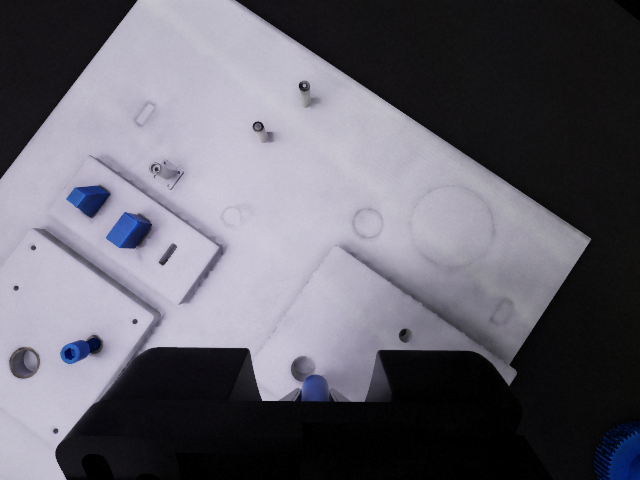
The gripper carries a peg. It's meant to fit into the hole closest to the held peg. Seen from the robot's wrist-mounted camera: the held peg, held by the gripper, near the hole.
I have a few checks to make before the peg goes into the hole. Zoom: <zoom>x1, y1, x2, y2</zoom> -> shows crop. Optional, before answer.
<zoom>280, 330, 380, 430</zoom>
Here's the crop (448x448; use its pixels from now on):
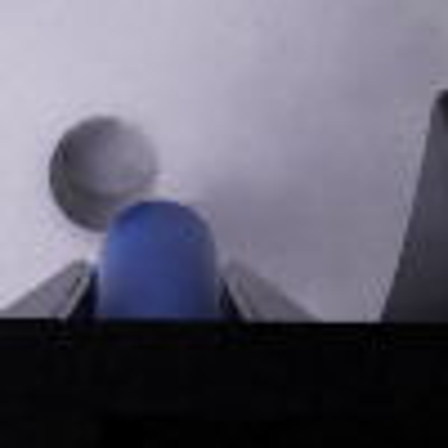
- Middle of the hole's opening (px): (106, 175)
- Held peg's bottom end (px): (158, 260)
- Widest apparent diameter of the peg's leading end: 127 px
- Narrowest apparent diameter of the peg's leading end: 118 px
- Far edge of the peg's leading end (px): (152, 324)
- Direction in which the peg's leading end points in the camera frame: [-0.01, 0.15, 0.99]
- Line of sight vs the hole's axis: 22°
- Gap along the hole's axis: 19.5 mm
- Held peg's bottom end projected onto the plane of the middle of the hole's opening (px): (160, 199)
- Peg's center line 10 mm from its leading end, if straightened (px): (156, 298)
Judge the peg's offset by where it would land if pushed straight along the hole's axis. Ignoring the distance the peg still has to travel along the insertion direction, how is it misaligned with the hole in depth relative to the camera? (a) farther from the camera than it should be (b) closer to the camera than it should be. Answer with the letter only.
a
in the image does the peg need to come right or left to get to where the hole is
left
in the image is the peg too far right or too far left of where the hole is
too far right
